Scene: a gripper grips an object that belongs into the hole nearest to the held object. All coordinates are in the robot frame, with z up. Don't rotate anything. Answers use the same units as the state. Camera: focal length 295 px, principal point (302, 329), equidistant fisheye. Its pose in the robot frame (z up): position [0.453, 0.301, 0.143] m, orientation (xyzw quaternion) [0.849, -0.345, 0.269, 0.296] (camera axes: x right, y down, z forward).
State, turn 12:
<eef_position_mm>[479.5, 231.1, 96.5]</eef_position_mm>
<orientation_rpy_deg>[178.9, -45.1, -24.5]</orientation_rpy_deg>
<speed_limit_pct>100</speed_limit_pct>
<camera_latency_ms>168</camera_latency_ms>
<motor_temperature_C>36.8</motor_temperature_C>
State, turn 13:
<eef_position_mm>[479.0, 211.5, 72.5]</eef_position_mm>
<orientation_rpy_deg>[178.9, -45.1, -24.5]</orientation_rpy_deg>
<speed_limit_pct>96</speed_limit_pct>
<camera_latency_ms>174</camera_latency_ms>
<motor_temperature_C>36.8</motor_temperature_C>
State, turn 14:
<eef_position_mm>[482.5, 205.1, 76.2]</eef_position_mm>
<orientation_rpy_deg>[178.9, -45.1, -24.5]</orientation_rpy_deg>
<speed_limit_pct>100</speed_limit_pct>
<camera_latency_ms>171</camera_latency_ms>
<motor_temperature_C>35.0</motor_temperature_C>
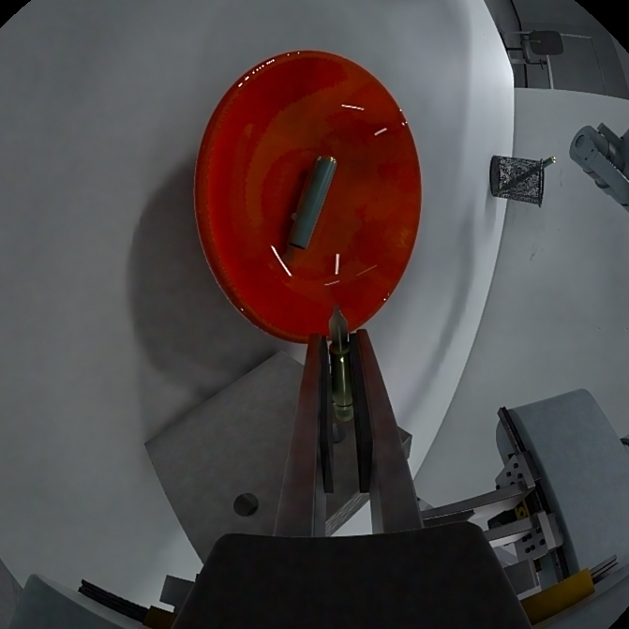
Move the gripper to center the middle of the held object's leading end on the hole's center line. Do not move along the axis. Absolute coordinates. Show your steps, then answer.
Now at [482.5, 205.1, 76.2]
Move by [-7.2, 2.4, -0.9]
x: 482.5 - 7.2 = 475.3
y: 205.1 + 2.4 = 207.5
z: 76.2 - 0.9 = 75.3
Answer: [475.3, 207.5, 75.3]
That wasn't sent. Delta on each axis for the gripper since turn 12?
[3.0, -26.0, -20.3]
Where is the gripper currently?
[482.5, 205.1, 76.2]
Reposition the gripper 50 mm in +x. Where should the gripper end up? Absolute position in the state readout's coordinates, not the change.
[532.5, 205.1, 76.2]
